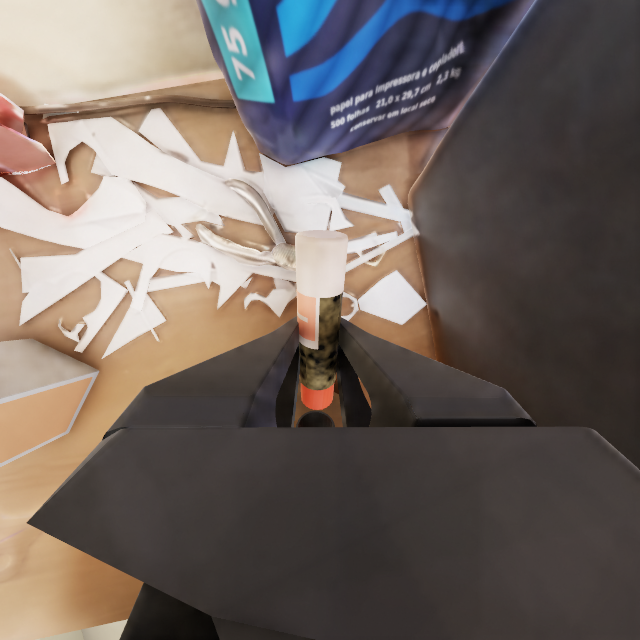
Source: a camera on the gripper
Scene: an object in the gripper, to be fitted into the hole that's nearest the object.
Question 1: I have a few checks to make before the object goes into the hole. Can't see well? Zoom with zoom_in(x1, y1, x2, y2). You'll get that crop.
zoom_in(190, 290, 400, 500)
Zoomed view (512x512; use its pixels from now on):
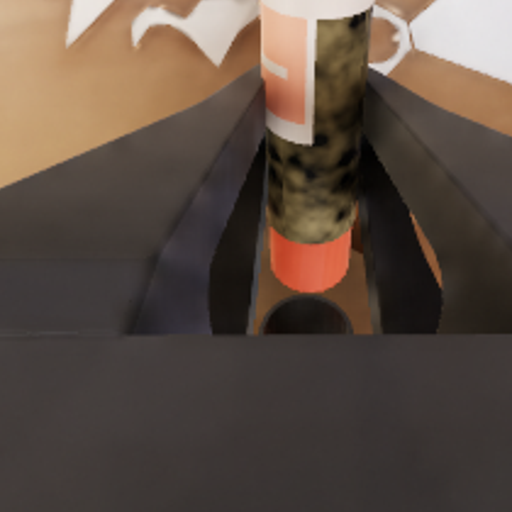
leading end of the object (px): [309, 261]
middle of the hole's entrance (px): [306, 335]
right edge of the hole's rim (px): [349, 336]
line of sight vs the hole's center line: 34°
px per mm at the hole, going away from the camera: 3.9
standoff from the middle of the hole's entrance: 22.5 mm
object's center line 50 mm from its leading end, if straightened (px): [315, 61]
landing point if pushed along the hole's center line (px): [307, 326]

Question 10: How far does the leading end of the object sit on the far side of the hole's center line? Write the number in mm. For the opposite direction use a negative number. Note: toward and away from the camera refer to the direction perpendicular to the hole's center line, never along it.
2.3

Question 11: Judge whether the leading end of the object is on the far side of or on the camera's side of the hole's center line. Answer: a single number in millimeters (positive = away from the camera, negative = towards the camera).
2.3

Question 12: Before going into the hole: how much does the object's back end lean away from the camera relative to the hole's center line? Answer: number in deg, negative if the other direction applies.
0
